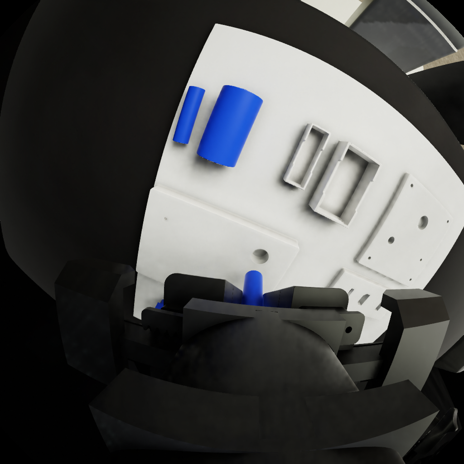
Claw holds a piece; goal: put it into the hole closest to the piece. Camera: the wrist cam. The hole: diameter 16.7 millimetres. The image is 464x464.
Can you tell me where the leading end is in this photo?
[253, 277]

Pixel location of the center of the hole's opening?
[259, 256]

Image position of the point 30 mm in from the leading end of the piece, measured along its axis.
[252, 299]

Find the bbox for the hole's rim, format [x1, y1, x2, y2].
[251, 249, 268, 264]

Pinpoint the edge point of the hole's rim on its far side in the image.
[259, 264]

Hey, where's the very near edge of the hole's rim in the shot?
[259, 249]

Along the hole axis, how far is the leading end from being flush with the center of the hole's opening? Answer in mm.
21.8 mm

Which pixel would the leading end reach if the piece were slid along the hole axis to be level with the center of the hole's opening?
[254, 263]

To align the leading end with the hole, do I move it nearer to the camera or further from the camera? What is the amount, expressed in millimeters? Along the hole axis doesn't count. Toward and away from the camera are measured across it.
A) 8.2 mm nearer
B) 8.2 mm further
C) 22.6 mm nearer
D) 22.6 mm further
A

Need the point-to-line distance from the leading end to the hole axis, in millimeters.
9.8 mm

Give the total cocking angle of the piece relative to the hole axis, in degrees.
3°
